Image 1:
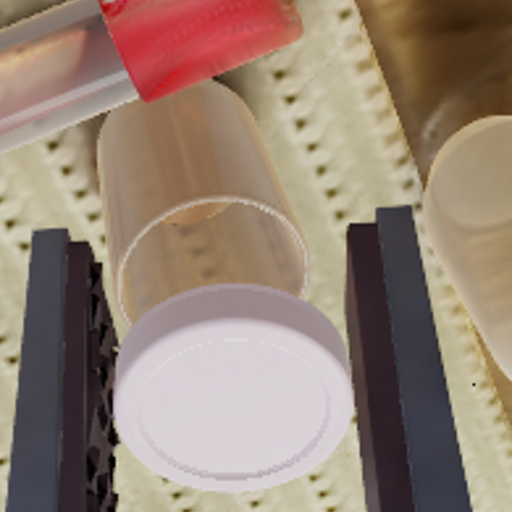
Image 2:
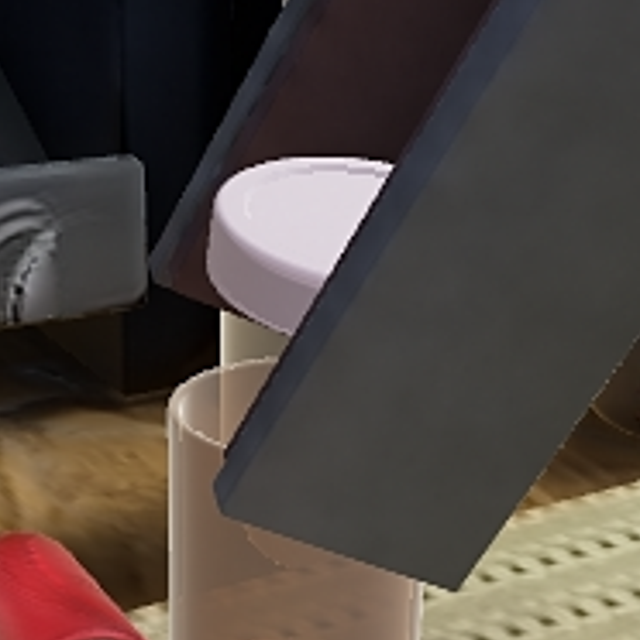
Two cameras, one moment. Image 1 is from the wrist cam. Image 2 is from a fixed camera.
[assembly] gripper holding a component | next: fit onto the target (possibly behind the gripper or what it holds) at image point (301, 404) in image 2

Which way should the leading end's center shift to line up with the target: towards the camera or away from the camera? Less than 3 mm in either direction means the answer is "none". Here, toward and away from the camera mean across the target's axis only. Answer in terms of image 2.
none

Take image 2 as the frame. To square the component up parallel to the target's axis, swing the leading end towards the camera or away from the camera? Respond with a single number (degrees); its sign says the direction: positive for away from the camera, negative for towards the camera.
-8

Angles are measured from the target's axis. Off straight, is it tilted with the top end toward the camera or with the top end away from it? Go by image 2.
Top toward

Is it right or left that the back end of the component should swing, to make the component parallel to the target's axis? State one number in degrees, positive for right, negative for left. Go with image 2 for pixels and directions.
-6

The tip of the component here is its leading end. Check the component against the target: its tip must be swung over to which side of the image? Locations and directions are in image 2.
Right
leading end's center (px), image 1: (232, 372)
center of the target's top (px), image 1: (213, 281)
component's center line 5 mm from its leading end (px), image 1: (232, 408)
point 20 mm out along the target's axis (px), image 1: (247, 401)
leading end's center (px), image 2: (355, 280)
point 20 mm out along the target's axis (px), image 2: (306, 164)
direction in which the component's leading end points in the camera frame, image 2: [-0.12, 0.88, 0.45]
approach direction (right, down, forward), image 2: [-0.02, 0.95, 0.32]
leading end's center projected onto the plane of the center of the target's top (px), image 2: (351, 401)
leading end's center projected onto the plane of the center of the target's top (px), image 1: (216, 313)
